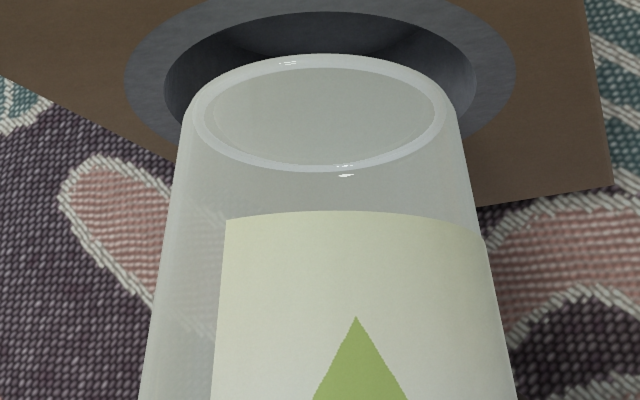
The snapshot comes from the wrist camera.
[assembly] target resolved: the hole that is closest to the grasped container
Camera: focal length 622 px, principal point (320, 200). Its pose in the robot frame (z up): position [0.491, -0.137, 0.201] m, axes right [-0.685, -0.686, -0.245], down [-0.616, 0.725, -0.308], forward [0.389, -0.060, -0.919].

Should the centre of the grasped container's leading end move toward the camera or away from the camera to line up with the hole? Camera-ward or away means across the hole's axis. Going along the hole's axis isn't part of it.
toward
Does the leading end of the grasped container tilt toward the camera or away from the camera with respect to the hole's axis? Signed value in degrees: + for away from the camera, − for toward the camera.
+0.3
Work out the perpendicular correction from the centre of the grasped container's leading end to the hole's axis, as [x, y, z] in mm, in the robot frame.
[-1.9, -2.0, 6.2]
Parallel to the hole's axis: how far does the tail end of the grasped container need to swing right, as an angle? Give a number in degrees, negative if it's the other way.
-1.0
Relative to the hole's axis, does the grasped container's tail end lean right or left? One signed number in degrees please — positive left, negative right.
-1.0
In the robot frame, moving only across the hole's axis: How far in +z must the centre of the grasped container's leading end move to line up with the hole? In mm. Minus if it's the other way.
+6
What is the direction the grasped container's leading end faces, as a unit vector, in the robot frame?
[0.74, -0.68, 0.00]
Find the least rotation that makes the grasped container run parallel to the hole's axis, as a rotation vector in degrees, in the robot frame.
[0, 0, -1]
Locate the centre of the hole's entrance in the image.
(320, 104)
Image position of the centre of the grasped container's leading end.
(314, 117)
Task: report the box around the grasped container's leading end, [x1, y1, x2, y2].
[187, 46, 442, 165]
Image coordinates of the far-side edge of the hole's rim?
(321, 162)
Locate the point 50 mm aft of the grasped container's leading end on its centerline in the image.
(325, 361)
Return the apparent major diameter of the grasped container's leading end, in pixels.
255 px
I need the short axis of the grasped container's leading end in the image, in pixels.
119 px
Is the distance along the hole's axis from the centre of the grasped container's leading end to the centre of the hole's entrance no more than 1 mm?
yes
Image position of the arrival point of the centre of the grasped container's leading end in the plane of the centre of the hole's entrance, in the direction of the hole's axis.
(314, 119)
